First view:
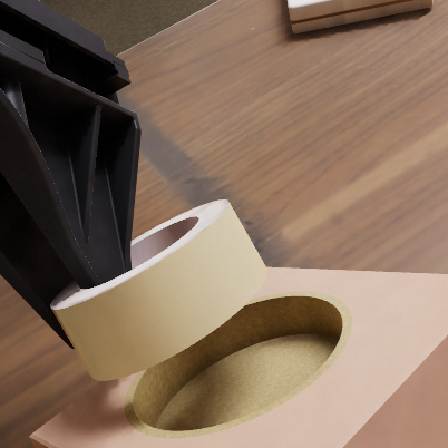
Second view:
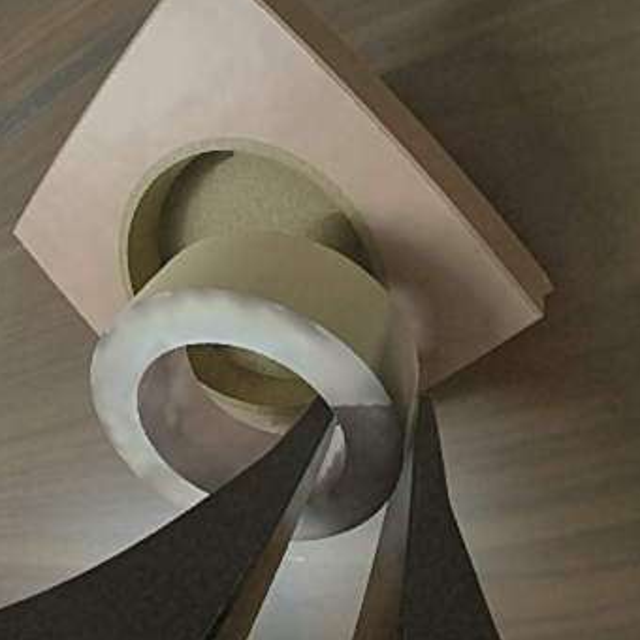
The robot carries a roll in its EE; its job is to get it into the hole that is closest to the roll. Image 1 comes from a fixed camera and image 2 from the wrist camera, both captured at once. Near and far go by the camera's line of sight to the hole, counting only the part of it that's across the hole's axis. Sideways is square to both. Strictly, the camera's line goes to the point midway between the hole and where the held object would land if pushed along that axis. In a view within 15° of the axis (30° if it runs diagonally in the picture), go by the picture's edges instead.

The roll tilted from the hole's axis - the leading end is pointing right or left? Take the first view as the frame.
right
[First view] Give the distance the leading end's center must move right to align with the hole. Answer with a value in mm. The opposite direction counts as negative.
12
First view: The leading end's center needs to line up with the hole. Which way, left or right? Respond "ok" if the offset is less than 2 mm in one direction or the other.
right
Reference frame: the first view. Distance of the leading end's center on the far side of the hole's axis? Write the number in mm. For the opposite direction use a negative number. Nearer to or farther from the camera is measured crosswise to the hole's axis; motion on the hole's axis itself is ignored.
15
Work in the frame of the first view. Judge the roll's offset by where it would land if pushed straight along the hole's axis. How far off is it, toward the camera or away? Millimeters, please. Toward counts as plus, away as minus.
-15 mm
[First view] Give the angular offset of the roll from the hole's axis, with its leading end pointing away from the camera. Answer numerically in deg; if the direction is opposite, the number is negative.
-6
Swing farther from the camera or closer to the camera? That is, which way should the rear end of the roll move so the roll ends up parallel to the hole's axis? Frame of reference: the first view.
closer
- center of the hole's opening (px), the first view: [235, 356]
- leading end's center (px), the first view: [178, 317]
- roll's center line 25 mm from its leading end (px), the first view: [142, 255]
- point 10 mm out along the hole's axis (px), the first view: [223, 329]
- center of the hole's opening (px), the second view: [240, 288]
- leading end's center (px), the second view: [273, 363]
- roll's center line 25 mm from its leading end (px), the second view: [238, 431]
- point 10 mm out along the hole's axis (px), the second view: [222, 304]
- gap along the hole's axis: 15 mm
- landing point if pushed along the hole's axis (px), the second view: [296, 335]
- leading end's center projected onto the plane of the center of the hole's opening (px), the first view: [195, 354]
